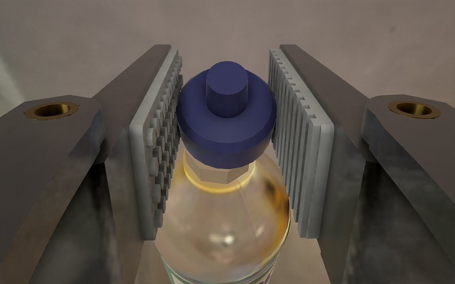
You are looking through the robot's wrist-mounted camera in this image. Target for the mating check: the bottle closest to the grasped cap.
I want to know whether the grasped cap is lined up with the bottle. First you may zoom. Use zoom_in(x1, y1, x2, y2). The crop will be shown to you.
zoom_in(80, 0, 290, 210)
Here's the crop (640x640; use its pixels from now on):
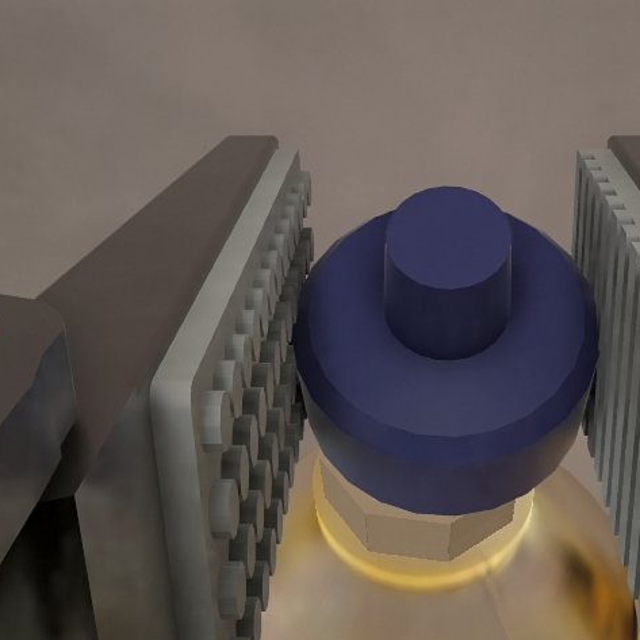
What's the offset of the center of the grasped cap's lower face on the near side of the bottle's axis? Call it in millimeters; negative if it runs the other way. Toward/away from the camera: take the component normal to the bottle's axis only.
0
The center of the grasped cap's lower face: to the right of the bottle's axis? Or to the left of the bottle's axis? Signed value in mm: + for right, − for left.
2
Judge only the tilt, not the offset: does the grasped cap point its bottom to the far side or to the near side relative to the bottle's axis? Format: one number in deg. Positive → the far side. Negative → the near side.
10
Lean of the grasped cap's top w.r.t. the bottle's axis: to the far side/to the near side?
near side
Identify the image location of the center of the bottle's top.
(424, 436)
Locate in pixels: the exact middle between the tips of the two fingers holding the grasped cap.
(444, 270)
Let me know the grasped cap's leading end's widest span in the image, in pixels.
281 px
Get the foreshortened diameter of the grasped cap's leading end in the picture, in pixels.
246 px
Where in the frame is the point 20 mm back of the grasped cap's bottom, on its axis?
(448, 252)
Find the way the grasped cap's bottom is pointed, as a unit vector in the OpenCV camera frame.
[-0.01, 0.45, 0.90]
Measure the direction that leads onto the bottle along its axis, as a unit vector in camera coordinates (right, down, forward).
[-0.01, 0.59, 0.81]
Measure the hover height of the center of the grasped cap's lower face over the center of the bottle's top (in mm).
7 mm
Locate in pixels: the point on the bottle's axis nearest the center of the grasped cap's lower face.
(424, 387)
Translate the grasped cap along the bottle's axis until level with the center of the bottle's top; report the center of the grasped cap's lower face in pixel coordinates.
(444, 434)
